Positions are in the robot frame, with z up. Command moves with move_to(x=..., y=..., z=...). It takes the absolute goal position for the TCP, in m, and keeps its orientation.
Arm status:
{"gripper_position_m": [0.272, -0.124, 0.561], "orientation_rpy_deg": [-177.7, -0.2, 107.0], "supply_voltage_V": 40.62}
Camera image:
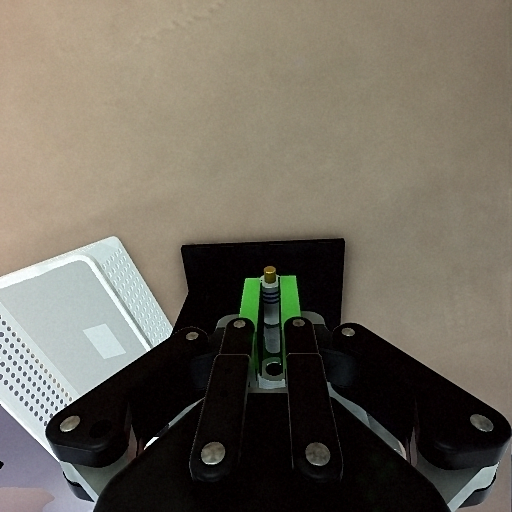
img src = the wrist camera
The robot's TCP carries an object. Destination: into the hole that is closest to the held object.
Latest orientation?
[-177.7, -0.2, 107.0]
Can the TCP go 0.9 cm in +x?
move_to(x=0.281, y=-0.124, z=0.561)
